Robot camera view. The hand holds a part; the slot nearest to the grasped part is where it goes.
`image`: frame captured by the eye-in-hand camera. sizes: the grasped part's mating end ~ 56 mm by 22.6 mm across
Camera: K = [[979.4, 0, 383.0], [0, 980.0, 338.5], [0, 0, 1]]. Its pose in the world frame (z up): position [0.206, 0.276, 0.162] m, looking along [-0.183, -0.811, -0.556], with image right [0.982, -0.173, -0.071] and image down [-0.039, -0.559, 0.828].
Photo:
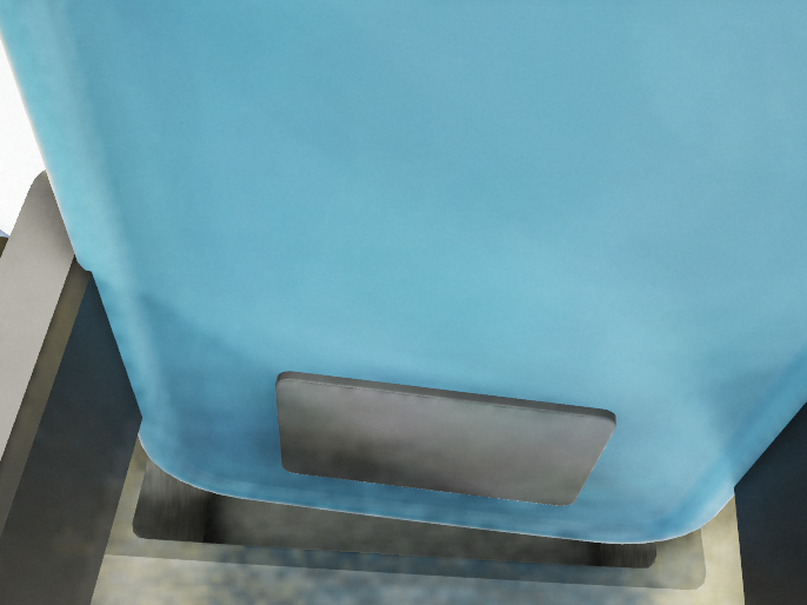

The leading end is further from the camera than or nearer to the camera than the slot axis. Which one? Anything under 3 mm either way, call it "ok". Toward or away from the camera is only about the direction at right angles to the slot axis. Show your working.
Leading end at (426, 430), slot at (396, 456)
Gap along the axis ≈ 4.3 mm
Pushed straight in, it lands at (425, 448)
Its miss has a component of 8.3 px further from the camera
Scale that way ≈ 7.88 px/mm
Offset = 8.3 / 7.88 = 1.1 mm
=> ok
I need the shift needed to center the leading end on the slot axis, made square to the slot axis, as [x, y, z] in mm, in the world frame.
[-3.3, 0.5, 1.2]
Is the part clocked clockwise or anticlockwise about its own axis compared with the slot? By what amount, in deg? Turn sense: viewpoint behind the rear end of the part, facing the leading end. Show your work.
Across its leading end, its midline runs from (223, 405) to (630, 455)
Matched to the slot, that would run from (221, 411) to (630, 448)
So it's rolled about 2° clockwise
=> Clockwise, 2°
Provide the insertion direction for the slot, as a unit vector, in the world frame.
[-0.15, -0.99, 0.00]
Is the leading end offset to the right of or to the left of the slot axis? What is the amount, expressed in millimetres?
Right, 3.4 mm
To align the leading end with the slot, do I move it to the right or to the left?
Left
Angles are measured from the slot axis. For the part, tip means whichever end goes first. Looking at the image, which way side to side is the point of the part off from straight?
Left
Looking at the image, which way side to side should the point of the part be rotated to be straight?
Right
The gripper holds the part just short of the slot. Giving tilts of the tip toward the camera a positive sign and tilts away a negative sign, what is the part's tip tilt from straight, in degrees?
-2°
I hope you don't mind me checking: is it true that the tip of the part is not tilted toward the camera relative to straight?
Yes
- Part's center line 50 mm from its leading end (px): (495, 90)
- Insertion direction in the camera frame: [0.02, 0.56, 0.83]
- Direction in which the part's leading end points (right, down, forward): [-0.06, 0.53, 0.84]
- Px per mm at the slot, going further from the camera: 7.9
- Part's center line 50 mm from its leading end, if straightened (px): (435, 75)
